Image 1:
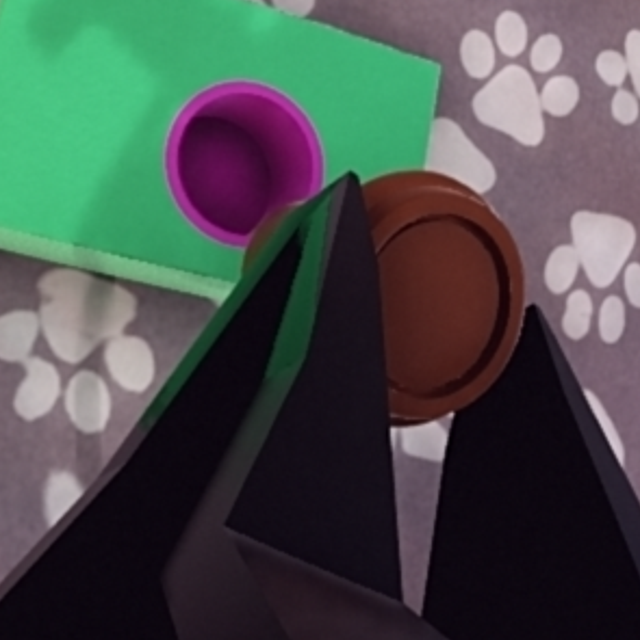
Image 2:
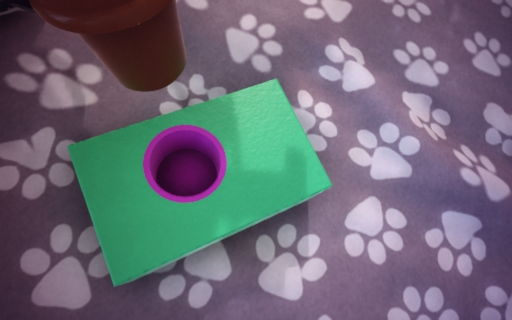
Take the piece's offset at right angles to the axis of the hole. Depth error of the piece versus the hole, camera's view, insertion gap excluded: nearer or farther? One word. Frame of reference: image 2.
farther
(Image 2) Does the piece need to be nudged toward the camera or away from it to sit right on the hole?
Toward it
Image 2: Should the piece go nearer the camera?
Yes
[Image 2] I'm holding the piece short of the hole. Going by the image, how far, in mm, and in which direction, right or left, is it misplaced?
5.1 mm, left
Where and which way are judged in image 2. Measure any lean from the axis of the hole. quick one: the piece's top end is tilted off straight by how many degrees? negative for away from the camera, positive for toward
-8°
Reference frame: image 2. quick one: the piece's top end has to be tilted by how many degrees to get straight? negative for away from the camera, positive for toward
+8°
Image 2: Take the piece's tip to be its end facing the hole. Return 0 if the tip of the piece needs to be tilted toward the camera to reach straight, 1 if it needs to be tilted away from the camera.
1
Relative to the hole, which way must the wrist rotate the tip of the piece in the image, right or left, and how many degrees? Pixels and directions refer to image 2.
Left, 10 degrees
